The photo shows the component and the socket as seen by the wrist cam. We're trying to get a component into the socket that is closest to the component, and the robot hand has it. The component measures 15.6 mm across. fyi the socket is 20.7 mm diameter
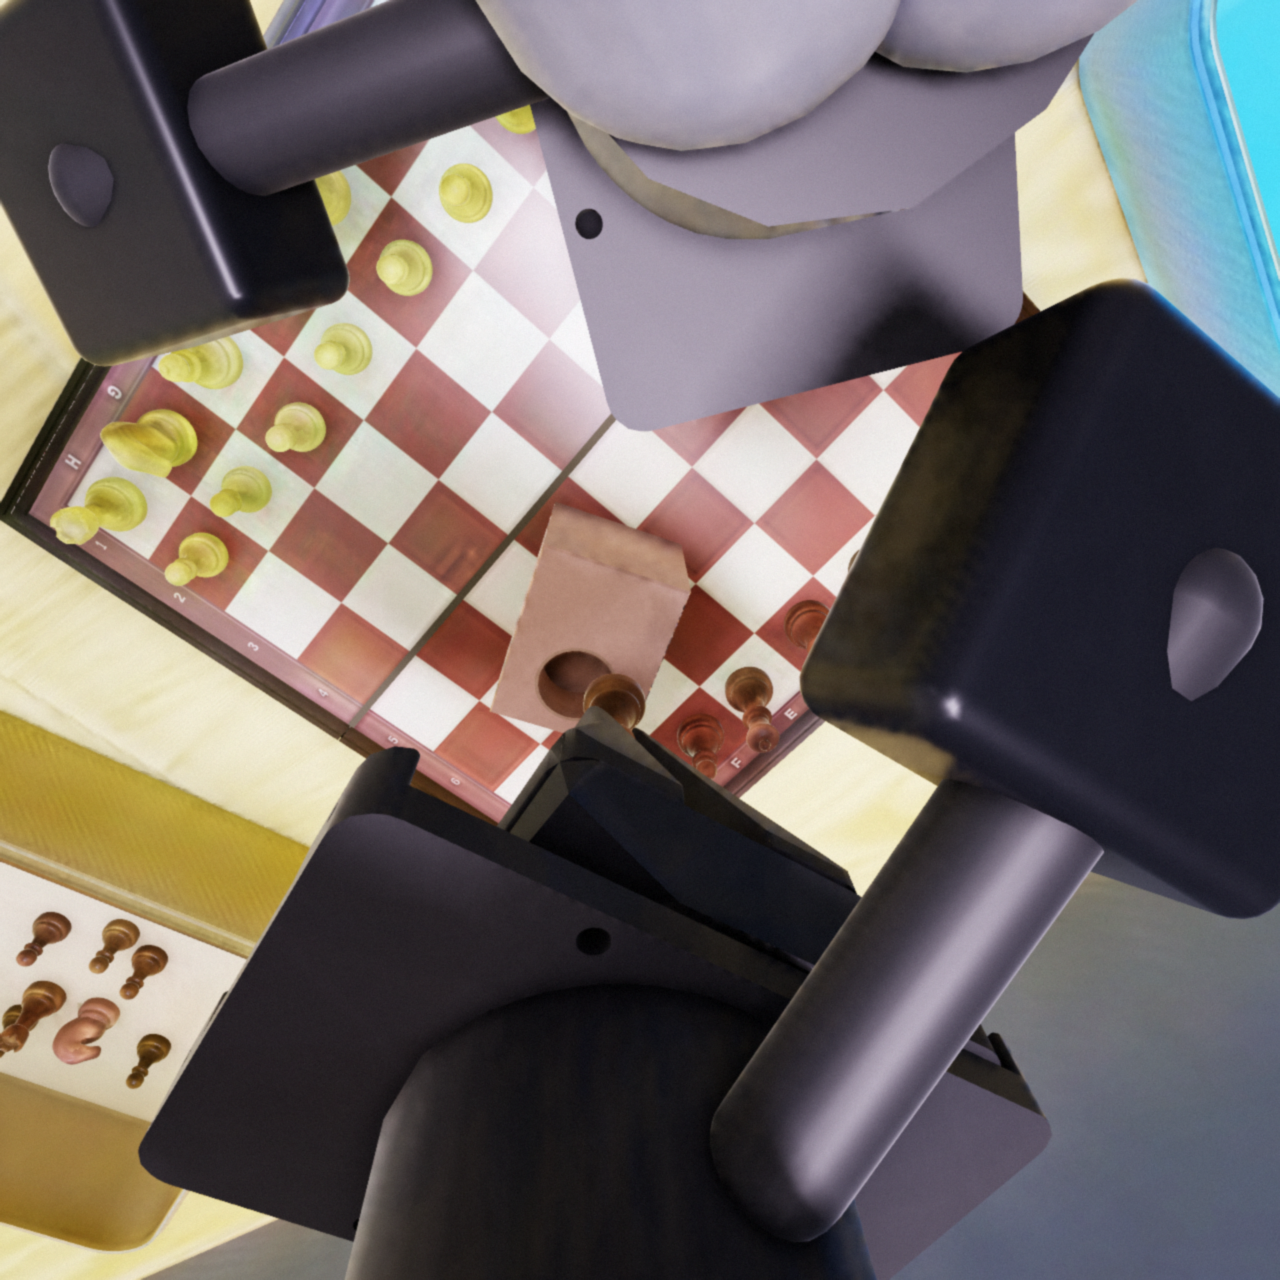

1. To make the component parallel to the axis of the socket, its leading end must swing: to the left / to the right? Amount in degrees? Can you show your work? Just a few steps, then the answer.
Leading end at (614, 699)
10 mm back along its center line: (614, 720)
If it were straight, that would be at (613, 720)
The difference has a component of 0.8 px to the right
At about 4.14 px/mm, that's 0.8 / 4.14 = 0.2 mm
Its rear end leans asin(0.2 / 10) = 1° that way, so its leading end points to the left
Answer: Right, 1 degree

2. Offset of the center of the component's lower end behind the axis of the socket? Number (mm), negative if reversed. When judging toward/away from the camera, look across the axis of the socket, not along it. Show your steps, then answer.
Leading end at (614, 699), socket at (576, 685)
Gap along the axis ≈ 15.4 mm
Pushed straight in, it lands at (614, 672)
Its miss has a component of 15.6 px toward the viewer
Scale that way ≈ 3.27 px/mm
Offset = 15.6 / 3.27 = 4.8 mm
Answer: -4.8

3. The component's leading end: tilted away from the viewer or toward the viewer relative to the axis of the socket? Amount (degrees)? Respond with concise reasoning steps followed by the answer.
If it were straight, the component would be seen about 29° from end-on
It's seen about 29° from end-on
Its rear end leans 29 - 29 = 0°
Answer: 0 degrees
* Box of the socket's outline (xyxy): [538, 651, 614, 717]
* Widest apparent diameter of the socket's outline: 76 px
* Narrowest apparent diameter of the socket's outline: 66 px
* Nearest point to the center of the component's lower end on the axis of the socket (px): (573, 713)
